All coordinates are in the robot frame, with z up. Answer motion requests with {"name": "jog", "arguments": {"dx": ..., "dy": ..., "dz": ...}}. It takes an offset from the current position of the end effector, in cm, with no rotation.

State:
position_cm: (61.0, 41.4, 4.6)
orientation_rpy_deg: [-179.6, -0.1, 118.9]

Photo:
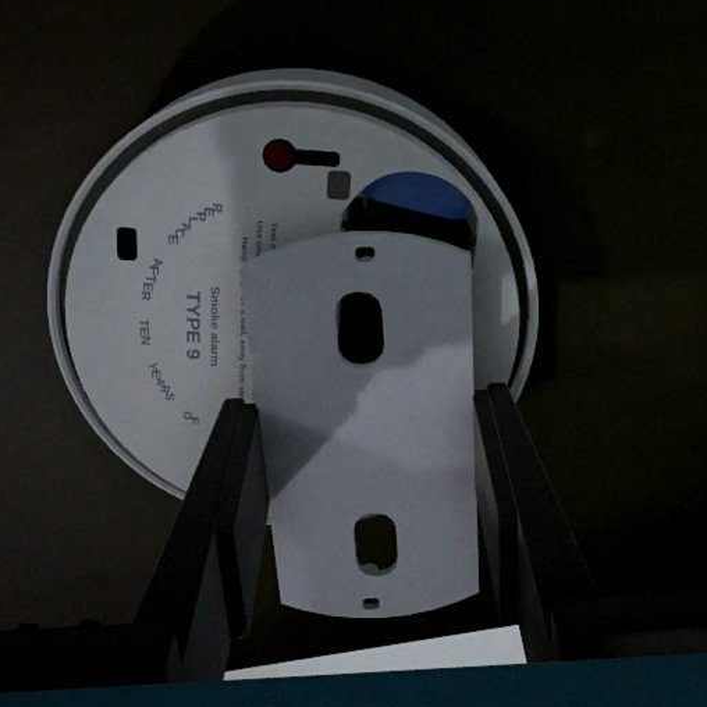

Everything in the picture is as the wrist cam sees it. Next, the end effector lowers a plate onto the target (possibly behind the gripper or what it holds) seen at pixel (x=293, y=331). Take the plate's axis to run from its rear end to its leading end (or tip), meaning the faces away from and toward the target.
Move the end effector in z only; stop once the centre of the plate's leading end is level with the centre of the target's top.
{"name": "jog", "arguments": {"dx": 0.0, "dy": 0.0, "dz": -0.8}}

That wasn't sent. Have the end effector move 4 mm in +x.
{"name": "jog", "arguments": {"dx": 0.4, "dy": 0.0, "dz": 0.0}}
